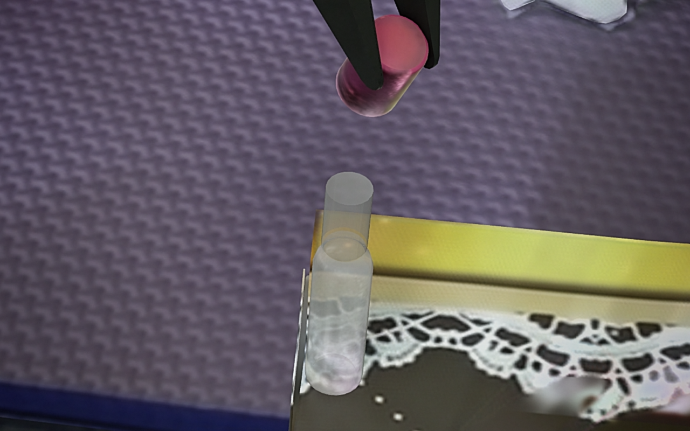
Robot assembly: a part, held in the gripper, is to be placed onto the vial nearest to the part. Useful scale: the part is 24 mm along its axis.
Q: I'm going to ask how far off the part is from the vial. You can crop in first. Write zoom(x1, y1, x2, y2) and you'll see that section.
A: zoom(170, 0, 530, 360)
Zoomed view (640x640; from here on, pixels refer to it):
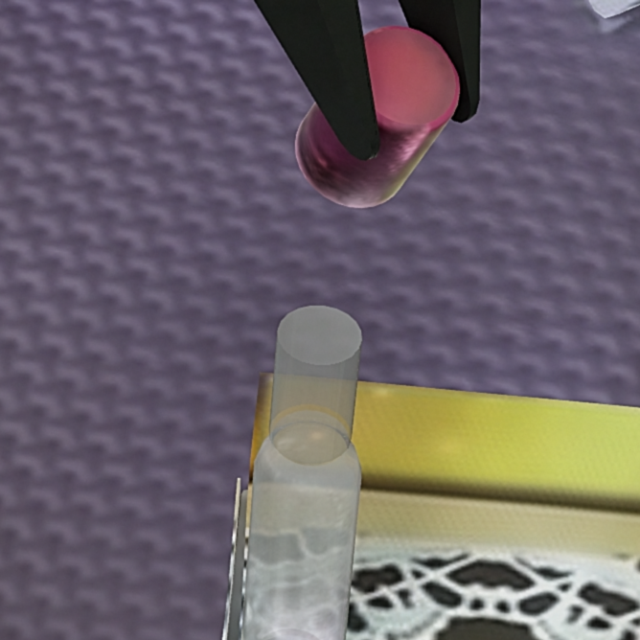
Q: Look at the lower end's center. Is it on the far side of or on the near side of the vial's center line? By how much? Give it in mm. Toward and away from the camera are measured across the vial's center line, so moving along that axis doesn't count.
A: Far side, 0.4 mm
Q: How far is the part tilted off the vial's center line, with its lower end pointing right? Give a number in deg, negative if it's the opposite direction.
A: -15.8
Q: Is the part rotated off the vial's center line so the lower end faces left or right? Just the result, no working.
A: Left
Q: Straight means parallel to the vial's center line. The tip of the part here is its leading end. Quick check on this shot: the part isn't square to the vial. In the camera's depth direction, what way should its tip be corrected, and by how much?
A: Toward the camera, 17.8°
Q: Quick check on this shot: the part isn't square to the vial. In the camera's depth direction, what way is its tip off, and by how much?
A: Away from the camera, 17.8°
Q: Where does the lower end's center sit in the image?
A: (351, 154)
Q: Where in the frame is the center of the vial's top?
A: (319, 334)
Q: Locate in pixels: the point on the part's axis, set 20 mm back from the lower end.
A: (397, 89)
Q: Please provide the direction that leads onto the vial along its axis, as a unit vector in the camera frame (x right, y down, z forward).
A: [-0.07, 0.70, 0.71]
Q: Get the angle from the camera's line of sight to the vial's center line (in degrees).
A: 45.4 degrees
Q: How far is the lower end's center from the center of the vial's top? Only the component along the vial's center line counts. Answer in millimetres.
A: 35.9 mm
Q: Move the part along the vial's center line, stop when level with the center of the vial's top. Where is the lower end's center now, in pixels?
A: (333, 334)
